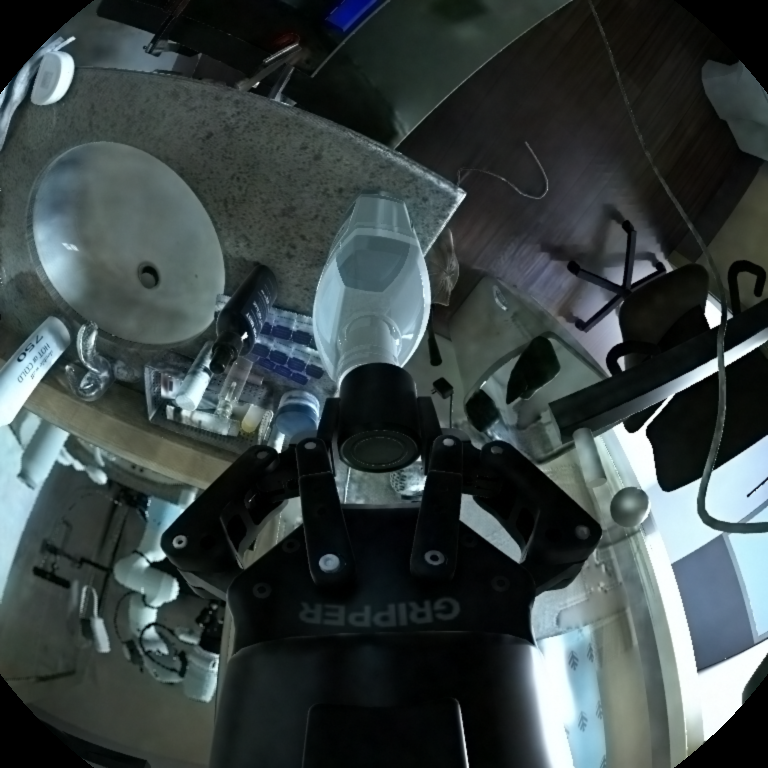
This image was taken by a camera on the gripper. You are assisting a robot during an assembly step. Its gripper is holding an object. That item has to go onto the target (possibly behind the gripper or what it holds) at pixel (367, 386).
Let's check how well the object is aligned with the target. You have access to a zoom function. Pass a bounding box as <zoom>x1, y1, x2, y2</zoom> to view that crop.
<zoom>320, 320, 460, 460</zoom>
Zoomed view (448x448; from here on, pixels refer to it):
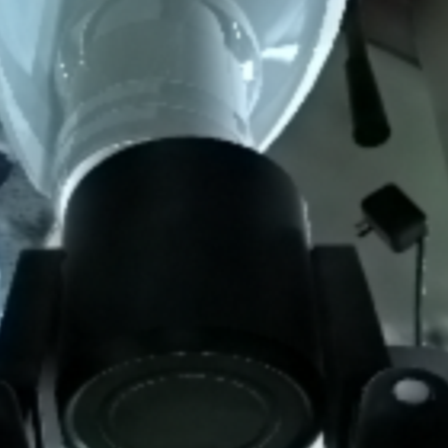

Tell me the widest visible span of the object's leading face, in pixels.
242 px

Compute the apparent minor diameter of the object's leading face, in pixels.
167 px

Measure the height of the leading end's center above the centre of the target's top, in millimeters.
2 mm

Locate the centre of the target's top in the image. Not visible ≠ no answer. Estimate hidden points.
[153, 212]

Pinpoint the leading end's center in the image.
[185, 224]

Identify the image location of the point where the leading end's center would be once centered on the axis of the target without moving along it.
[153, 218]

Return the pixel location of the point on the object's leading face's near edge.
[187, 133]

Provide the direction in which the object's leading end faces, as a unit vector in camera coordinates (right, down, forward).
[-0.02, -0.71, 0.71]

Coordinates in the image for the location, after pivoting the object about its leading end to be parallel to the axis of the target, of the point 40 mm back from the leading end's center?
[188, 417]

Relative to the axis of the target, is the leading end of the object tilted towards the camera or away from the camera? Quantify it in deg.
towards, 2°

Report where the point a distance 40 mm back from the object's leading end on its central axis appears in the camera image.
[188, 421]

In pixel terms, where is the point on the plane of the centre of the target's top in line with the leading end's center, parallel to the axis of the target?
[185, 218]

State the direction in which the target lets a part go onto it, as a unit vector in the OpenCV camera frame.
[-0.02, -0.69, 0.73]

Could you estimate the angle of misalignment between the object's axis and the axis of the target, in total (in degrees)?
2°
